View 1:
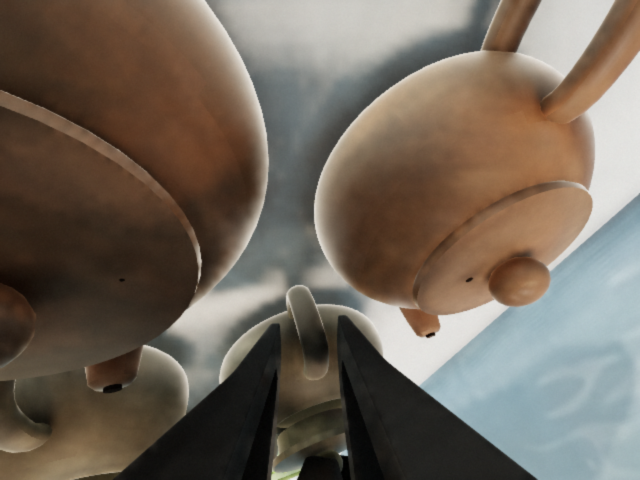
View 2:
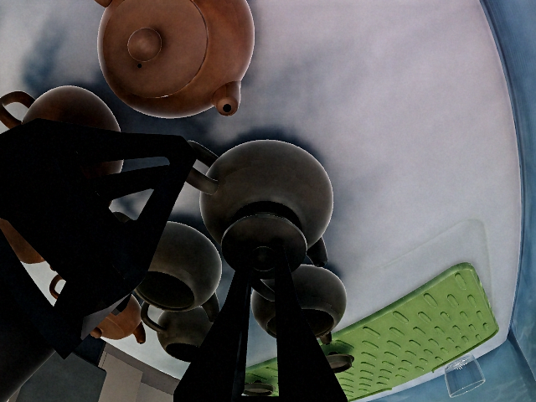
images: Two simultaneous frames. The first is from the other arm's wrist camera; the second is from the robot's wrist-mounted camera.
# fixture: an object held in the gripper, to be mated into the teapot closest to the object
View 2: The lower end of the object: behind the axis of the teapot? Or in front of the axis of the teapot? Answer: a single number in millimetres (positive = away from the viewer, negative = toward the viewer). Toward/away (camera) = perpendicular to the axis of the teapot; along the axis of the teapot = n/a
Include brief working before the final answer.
View 2: leading end at (264, 238), teapot at (264, 230)
View 1: leading end at (315, 425), teapot at (318, 415)
Let g be the gap along the axis, d the offset away from view 2's camera, and s the offset to the right in view 2
s ≈ 0.0 mm
In view 2 it looks 4.0 mm out along the axis: 0.65 g + 0.76 d = 4.0
In view 1 it looks 3.2 mm out along the axis: 0.98 g + 0.12 d + 0.19 s = 3.2
Solving: g = 2.9 mm, d = 2.8 mm
Final answer: 2.8
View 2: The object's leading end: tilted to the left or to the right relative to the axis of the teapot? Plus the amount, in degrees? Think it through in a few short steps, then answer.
Leading end at (264, 238)
20 mm back along its center line: (262, 264)
If it were straight, that would be at (263, 265)
The difference has a component of 0.4 px to the left
At about 2.05 px/mm, that's 0.4 / 2.05 = 0.2 mm
Its tail end leans asin(0.2 / 20) = 1° that way, so its leading end points to the right
Final answer: right, 1 degree
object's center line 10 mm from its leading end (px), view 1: (322, 450)
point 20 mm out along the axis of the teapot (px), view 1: (332, 466)
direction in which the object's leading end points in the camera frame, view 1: [-0.32, -0.68, 0.66]
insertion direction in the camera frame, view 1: [-0.30, -0.70, 0.65]
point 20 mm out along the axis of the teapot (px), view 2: (263, 257)
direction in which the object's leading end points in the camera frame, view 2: [0.03, -0.55, 0.84]
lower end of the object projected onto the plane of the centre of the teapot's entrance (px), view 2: (264, 234)
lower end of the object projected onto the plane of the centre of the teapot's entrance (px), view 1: (313, 418)
